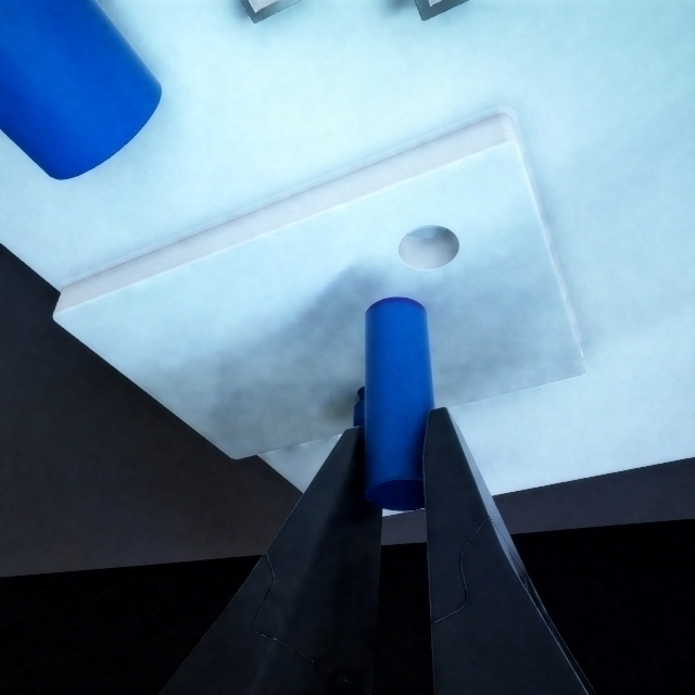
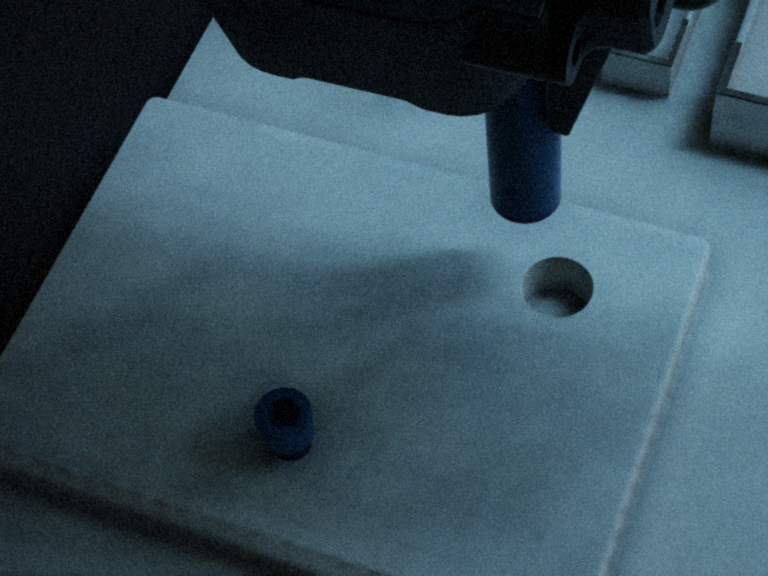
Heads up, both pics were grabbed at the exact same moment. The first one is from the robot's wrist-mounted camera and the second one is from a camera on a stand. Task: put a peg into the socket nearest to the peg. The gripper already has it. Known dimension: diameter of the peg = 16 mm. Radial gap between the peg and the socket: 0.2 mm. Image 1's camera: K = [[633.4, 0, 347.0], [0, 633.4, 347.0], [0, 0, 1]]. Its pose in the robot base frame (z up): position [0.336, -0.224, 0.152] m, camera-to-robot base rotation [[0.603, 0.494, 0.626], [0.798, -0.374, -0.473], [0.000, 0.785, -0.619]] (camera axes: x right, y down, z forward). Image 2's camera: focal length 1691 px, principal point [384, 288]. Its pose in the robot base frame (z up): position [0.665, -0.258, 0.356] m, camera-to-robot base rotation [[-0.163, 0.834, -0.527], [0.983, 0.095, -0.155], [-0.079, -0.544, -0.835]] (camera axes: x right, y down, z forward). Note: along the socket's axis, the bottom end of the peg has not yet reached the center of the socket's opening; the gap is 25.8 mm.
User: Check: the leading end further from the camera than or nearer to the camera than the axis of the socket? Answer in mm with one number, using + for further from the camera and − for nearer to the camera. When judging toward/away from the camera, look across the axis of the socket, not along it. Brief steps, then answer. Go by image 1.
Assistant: Image 1: leading end at [395, 316], socket at [428, 248]
Image 2: leading end at [525, 196], socket at [557, 286]
Let g be the gap along the axis, d the offset away from image 1's camera, and s the offset to the right in image 1
s ≈ -10.3 mm
In image 1 it looks 15.9 mm out along the axis: 0.69 g + 0.73 d + 0.03 s = 15.9
In image 2 it looks 20.4 mm out along the axis: 0.54 g - 0.69 d - 0.48 s = 20.4
Solving: g = 25.8 mm, d = -2.2 mm
So: -2.2
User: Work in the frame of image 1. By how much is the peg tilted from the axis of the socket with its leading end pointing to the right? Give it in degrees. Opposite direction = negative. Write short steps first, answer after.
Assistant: Leading end at [395, 316]
30 mm back along its center line: [400, 417]
If it were straight, that would be at [402, 417]
The difference has a component of 1.9 px to the left
At about 4.44 px/mm, that's 1.9 / 4.44 = 0.4 mm
Its rear end leans asin(0.4 / 30) = 1° that way, so its leading end points to the right
So: 1
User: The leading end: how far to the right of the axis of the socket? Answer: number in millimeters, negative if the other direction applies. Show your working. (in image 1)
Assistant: Leading end at [395, 316], socket at [428, 248]
Gap along the axis ≈ 25.8 mm
Pushed straight in, it lands at [391, 247]
Its miss has a component of 36.9 px to the left
Scale that way ≈ 3.59 px/mm
Offset = 36.9 / 3.59 = 10.3 mm
So: -10.3
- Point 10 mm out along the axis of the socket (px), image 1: [431, 274]
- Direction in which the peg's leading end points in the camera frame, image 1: [0.01, -0.79, 0.62]
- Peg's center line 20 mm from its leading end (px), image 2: [523, 140]
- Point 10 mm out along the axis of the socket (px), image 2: [557, 263]
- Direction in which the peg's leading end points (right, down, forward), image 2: [0.09, 0.55, 0.83]
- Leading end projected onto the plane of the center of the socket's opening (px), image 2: [526, 259]
